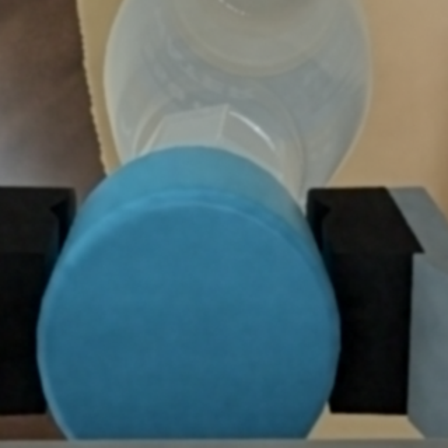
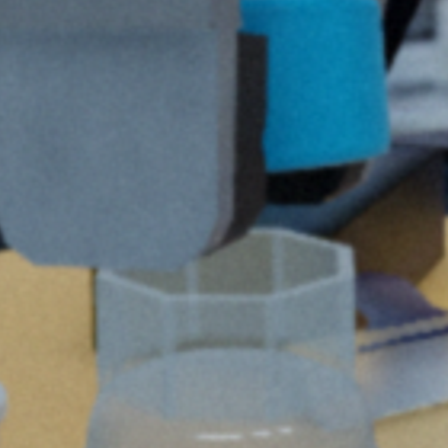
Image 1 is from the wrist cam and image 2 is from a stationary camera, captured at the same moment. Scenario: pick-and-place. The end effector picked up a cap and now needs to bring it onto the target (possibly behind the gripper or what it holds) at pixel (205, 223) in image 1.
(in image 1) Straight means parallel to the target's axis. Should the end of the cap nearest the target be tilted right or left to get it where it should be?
right

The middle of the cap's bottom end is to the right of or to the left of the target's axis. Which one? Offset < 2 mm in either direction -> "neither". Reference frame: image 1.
neither

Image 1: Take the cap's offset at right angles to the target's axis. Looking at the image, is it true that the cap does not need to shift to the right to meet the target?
No

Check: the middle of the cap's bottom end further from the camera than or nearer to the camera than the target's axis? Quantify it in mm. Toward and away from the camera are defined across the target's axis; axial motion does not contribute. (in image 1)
Further, 0.5 mm

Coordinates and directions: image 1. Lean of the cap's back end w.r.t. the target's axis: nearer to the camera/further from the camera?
Nearer

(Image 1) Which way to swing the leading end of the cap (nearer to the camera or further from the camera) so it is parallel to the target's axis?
Nearer
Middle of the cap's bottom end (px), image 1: (190, 268)
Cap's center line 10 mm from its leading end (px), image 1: (189, 317)
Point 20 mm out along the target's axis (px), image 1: (183, 328)
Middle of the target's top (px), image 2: (227, 261)
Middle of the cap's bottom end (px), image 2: (227, 166)
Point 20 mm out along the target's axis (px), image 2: (224, 52)
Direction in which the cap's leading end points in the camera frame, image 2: [0.07, 1.00, -0.07]
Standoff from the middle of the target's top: 9.3 mm
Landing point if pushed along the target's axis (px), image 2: (228, 263)
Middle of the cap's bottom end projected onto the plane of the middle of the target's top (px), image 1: (200, 225)
